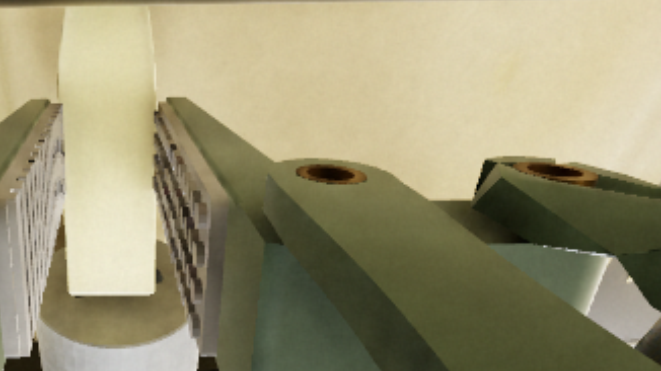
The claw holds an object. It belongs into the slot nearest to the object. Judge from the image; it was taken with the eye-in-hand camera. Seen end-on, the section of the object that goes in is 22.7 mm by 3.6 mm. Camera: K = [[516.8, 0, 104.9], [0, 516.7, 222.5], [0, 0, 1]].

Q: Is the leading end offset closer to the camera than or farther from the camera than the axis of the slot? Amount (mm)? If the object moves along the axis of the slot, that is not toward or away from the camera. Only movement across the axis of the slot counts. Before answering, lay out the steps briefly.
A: Leading end at (111, 293), slot at (116, 282)
Gap along the axis ≈ 3.3 mm
Pushed straight in, it lands at (111, 302)
Its miss has a component of 20.1 px closer to the camera
Scale that way ≈ 2.44 px/mm
Offset = 20.1 / 2.44 = 8.2 mm
Answer: closer, 8.2 mm
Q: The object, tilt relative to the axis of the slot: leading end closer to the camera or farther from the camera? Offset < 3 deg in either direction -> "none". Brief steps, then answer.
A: If it were straight, the object would be seen about 48° from end-on
It's seen about 63° from end-on
Its rear end leans 63 - 48 = 15° farther from the camera, so its leading end points closer to the camera
Answer: closer
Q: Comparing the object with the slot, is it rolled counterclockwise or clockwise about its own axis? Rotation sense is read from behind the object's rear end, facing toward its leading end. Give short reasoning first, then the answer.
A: Across its leading end, its midline runs from (69, 293) to (154, 292)
Matched to the slot, that would run from (69, 298) to (152, 288)
So it's rolled about 14° clockwise
Answer: clockwise
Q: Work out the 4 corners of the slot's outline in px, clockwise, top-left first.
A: (69, 282), (157, 266), (165, 281), (73, 298)
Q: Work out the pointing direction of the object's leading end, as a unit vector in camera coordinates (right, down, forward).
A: [0.02, 0.95, 0.32]
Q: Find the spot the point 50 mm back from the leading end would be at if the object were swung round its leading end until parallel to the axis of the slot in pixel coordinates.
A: (104, 113)
